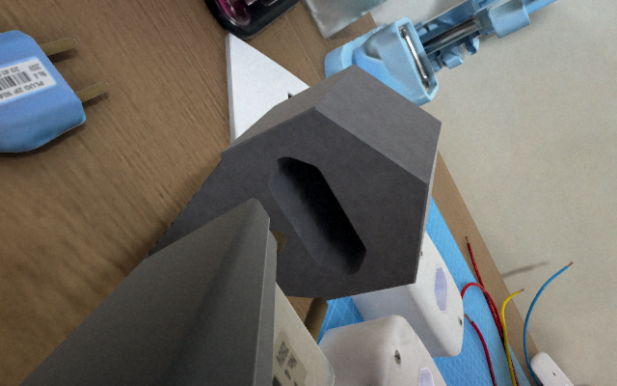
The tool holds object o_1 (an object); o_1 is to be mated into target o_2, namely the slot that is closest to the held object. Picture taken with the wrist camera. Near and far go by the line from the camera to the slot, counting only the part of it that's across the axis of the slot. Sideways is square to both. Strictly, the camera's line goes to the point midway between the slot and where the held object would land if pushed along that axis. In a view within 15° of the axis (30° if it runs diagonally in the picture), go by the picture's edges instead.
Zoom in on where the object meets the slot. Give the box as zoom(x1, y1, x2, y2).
zoom(190, 90, 460, 360)
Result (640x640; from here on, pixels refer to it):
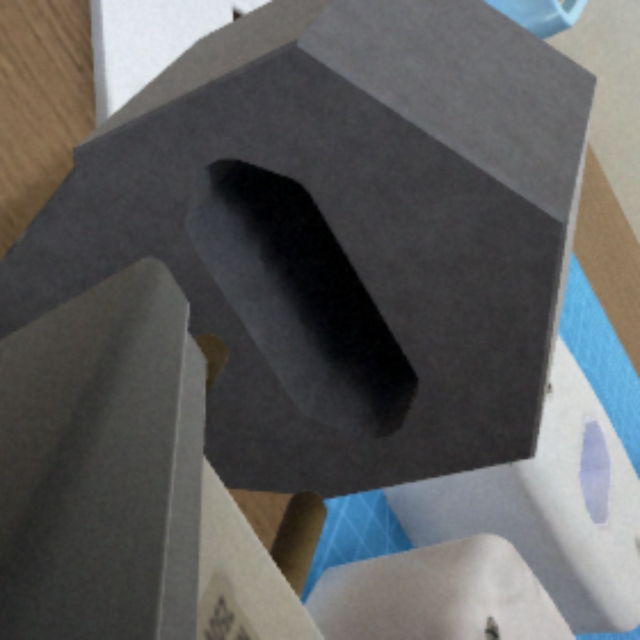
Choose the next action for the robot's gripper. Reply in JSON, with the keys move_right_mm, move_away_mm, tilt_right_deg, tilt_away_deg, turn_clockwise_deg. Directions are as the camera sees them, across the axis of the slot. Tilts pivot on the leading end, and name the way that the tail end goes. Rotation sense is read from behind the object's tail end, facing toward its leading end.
{"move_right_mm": -2.2, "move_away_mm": 0.1, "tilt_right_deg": -2, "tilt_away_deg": 8, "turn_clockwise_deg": 0}
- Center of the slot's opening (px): (302, 307)
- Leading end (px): (263, 423)
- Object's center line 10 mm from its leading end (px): (233, 488)
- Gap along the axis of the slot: 18.5 mm
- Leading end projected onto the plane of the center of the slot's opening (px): (319, 316)
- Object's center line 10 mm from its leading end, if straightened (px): (225, 496)
